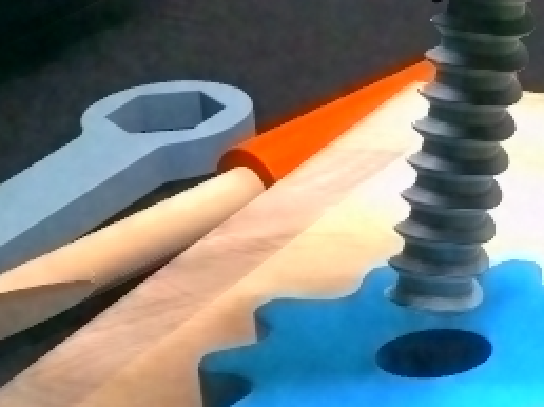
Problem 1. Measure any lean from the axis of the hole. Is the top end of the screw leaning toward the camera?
No
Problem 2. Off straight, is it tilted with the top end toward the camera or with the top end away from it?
Top away
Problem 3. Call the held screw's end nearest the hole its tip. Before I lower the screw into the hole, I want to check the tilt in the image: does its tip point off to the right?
No
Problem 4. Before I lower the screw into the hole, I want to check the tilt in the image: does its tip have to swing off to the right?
Yes
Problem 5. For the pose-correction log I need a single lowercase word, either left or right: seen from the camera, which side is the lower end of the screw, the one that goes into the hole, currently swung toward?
left
